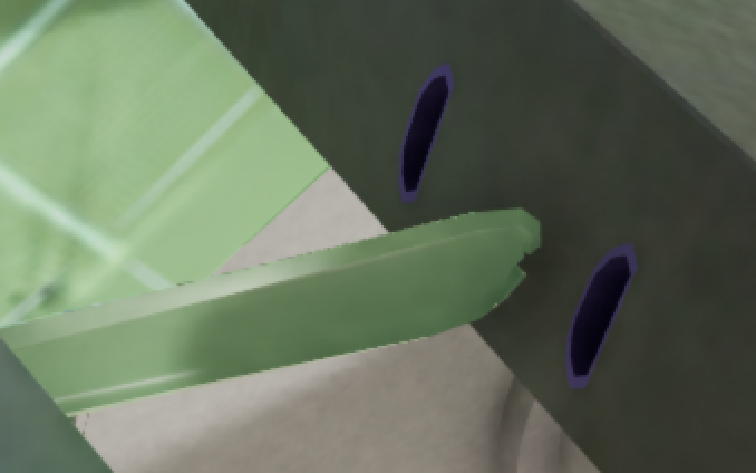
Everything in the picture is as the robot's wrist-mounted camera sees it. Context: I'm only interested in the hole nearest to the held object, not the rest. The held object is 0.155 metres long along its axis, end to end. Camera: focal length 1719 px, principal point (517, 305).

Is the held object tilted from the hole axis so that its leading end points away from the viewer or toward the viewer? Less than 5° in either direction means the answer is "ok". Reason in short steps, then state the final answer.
Leading end at (525, 254)
50 mm back along its center line: (135, 346)
If it were straight, that would be at (68, 320)
The difference has a component of 50.0 px toward the viewer
At about 5.32 px/mm, that's 50.0 / 5.32 = 9.4 mm
Its tail end leans asin(9.4 / 50) = 11° that way, so its leading end points away from the viewer
Answer: Away
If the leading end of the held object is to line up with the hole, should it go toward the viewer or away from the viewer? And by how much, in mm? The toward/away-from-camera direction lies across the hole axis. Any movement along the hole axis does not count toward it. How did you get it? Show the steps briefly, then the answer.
Leading end at (525, 254), hole at (595, 313)
Gap along the axis ≈ 9.0 mm
Pushed straight in, it lands at (590, 244)
Its miss has a component of 5.9 px toward the viewer
Scale that way ≈ 6.26 px/mm
Offset = 5.9 / 6.26 = 0.9 mm
Answer: 0.9 mm away
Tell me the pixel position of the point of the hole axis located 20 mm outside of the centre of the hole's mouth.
(445, 340)
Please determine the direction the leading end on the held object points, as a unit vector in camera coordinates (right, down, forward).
[0.63, -0.17, 0.76]
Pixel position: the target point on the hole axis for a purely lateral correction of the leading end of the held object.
(531, 324)
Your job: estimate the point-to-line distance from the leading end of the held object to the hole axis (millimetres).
7.3
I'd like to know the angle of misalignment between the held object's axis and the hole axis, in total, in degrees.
11
